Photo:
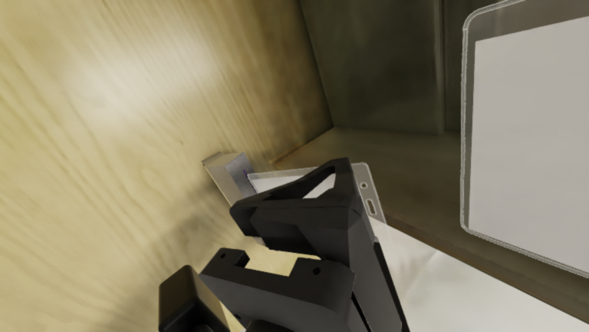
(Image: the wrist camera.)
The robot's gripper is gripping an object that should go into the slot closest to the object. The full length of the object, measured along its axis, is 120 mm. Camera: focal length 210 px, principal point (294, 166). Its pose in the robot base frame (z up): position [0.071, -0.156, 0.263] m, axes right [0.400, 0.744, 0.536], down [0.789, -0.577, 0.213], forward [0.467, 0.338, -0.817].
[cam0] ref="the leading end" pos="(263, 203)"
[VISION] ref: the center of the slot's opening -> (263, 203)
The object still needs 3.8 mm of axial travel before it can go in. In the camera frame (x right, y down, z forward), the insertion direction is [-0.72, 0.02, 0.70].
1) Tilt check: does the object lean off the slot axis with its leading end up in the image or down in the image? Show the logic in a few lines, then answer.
Leading end at (263, 203)
50 mm back along its center line: (301, 204)
If it were straight, that would be at (298, 209)
The difference has a component of 5.3 px up in the image
At about 1.14 px/mm, that's 5.3 / 1.14 = 4.6 mm
Its rear end leans asin(4.6 / 50) = 5° that way, so its leading end points down in the image
So: Down
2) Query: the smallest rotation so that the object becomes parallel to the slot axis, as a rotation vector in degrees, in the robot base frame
[7, 0, 0]
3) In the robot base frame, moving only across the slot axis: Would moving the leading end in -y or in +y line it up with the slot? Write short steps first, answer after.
Move down in the image ≈ 0.0 mm, along [0.61, -0.74, 0.28]
Move away from the camera ≈ 3.5 mm, along [0.79, 0.59, -0.15]
y: 0.0 × -0.74 + 3.5 × 0.59 = 2.1 mm
So: +y
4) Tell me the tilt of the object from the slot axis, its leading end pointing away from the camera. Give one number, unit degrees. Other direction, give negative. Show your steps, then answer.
If it were straight, the object would be seen about 38° from end-on
It's seen about 43° from end-on
Its rear end leans 43 - 38 = 5° away from the camera, so its leading end points towards the camera
So: -5
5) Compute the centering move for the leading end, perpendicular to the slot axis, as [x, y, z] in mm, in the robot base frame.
[2.8, 2.1, -0.5]
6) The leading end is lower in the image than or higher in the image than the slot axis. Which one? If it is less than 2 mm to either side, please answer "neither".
neither
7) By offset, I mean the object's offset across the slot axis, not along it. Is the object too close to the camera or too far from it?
Too close
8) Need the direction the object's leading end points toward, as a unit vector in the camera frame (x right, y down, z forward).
[-0.78, 0.09, 0.62]
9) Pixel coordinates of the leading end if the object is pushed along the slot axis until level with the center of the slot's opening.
(261, 203)
